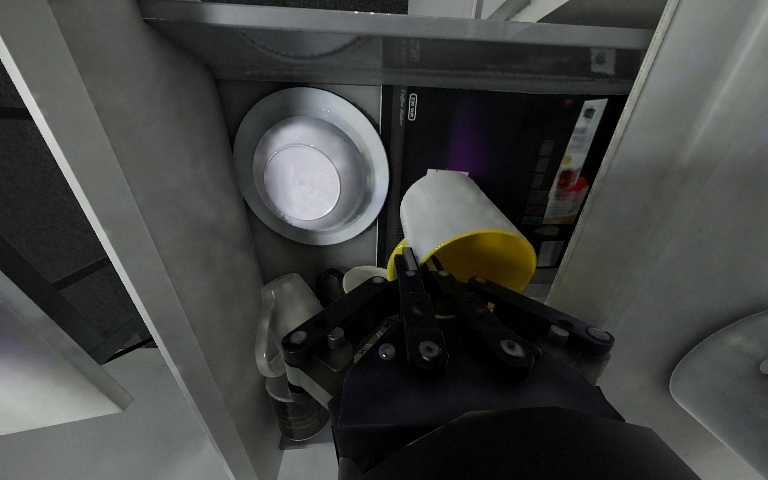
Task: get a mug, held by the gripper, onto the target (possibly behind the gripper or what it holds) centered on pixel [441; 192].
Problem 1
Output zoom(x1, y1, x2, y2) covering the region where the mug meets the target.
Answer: zoom(280, 0, 670, 390)
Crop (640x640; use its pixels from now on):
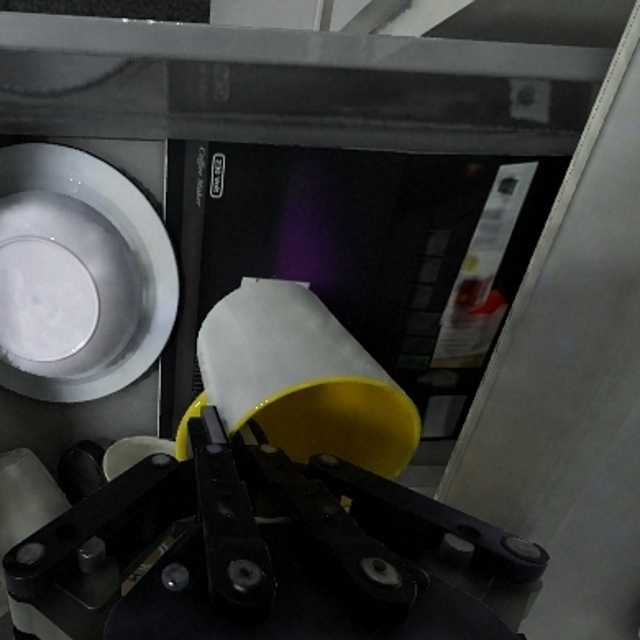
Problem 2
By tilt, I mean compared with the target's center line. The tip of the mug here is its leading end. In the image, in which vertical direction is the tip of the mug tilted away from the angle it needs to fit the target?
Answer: Up
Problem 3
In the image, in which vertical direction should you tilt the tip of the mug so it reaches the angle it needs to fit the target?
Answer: Down
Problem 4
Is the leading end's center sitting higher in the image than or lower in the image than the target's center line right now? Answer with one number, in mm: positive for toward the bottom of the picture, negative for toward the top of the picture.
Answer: 4.8
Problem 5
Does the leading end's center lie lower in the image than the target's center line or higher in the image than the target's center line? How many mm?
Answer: Lower, 4.8 mm
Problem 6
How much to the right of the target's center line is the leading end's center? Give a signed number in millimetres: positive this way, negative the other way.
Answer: -16.5
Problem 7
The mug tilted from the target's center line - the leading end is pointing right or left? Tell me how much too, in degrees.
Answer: Right, 1°
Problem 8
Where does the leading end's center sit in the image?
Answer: (261,342)
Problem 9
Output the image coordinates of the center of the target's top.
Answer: (265,315)
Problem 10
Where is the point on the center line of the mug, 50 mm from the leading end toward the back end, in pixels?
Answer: (285,391)
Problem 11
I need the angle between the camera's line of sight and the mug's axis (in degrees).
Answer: 33°
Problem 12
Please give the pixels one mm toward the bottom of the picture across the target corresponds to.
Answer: 1.4
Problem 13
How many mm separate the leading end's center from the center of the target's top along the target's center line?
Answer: Can't tell exactly from this far: probably 45 to 75 mm. A closer look would help.
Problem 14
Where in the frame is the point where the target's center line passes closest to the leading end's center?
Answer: (289,334)
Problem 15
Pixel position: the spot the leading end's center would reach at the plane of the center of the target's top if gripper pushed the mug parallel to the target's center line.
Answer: (242,322)
